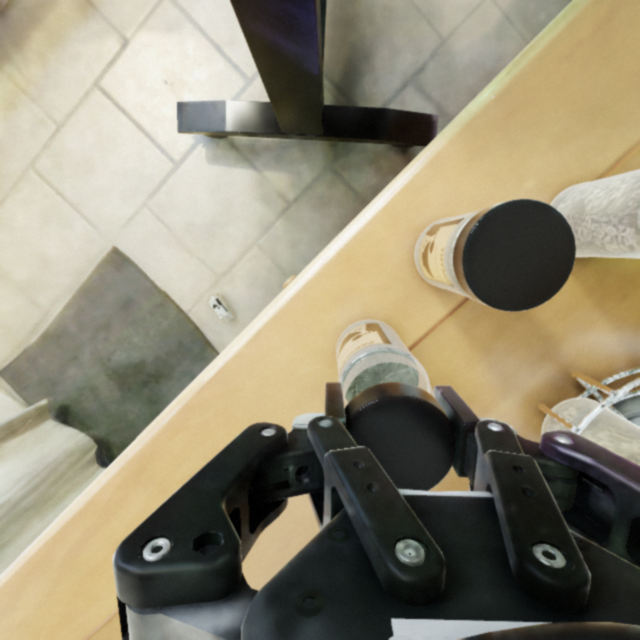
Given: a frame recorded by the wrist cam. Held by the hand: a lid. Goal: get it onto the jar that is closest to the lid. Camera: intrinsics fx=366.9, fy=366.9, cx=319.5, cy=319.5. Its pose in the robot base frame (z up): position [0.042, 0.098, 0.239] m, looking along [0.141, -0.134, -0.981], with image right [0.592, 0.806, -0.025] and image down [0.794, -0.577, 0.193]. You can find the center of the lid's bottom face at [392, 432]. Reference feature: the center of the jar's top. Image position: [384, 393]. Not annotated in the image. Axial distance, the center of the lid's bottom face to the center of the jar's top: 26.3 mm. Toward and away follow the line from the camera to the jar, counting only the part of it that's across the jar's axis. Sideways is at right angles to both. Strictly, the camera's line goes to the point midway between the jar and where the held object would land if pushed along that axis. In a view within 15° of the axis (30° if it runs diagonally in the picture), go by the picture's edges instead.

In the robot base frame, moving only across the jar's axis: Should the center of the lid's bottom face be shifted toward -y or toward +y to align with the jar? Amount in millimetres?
4.0 mm +y
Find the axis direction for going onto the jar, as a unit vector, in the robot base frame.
[0.00, 0.00, -1.00]
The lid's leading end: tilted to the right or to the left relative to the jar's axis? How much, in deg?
2 deg right
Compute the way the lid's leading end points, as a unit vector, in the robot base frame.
[-0.05, 0.04, -1.00]
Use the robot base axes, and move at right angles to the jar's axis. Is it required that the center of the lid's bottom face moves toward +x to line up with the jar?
No
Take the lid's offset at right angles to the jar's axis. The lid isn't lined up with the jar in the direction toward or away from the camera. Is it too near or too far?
Too far
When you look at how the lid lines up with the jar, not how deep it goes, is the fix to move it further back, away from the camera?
No
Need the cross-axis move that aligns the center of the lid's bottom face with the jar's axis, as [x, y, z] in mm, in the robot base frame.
[-4.5, 4.0, 0.0]
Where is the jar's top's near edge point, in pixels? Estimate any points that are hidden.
[369, 351]
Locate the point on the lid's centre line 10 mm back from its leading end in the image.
[396, 446]
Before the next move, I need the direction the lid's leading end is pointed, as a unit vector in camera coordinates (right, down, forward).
[0.03, -0.26, 0.97]
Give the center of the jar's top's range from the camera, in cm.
18.0 cm
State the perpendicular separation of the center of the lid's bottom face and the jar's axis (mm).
6.0
